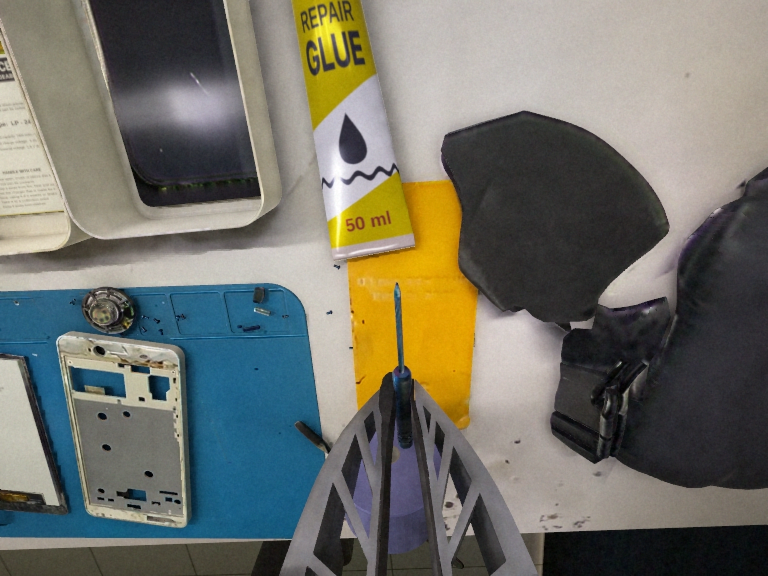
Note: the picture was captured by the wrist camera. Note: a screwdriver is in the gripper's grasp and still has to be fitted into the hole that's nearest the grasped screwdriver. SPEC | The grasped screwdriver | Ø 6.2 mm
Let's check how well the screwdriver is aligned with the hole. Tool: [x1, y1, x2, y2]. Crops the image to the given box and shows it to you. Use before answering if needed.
[360, 380, 500, 520]
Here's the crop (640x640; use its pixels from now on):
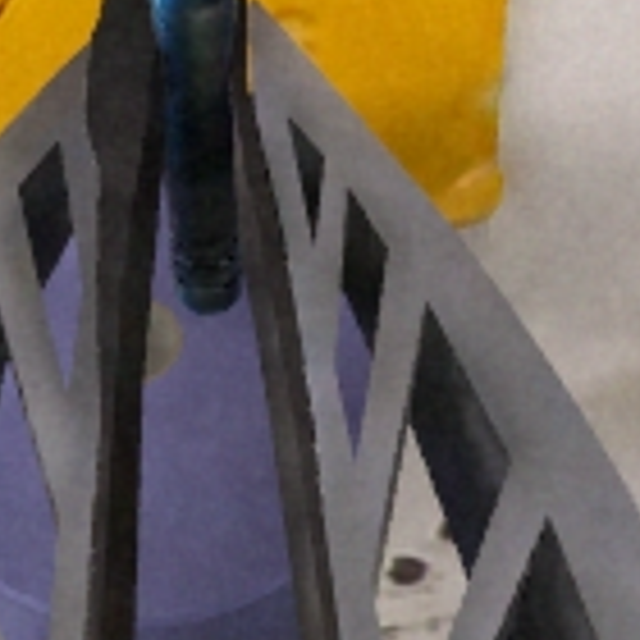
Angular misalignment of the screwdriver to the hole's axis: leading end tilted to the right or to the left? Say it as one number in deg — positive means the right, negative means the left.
+1
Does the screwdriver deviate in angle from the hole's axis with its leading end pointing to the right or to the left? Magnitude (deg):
1 degree right
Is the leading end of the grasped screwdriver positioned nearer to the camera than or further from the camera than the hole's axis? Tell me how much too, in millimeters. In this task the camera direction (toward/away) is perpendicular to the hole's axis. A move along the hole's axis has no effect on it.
4.0 mm nearer
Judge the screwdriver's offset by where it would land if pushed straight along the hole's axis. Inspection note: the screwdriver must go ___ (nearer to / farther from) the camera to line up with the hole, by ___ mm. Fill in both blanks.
Farther from, 4.0 mm
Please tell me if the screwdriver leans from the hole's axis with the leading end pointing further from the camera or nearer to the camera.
further
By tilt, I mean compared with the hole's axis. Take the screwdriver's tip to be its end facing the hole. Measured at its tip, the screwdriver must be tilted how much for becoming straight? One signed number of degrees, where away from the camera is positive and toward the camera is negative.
-4°
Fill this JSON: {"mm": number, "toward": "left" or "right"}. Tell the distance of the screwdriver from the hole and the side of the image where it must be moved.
{"mm": 6.8, "toward": "left"}
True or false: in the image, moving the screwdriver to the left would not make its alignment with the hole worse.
True
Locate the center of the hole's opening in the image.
[136, 339]
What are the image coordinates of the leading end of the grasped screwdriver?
[208, 283]
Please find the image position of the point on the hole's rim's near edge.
[137, 378]
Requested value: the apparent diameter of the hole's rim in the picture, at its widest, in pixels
79
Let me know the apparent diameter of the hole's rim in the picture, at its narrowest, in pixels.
75
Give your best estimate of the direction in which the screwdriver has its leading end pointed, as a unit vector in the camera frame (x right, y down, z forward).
[0.07, 0.77, 0.63]
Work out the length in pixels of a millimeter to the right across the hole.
10.5
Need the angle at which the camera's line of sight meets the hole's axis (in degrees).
30
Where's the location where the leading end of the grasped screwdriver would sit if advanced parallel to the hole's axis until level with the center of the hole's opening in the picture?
[210, 378]
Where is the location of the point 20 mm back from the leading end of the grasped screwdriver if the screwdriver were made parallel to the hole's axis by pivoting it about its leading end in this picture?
[204, 141]
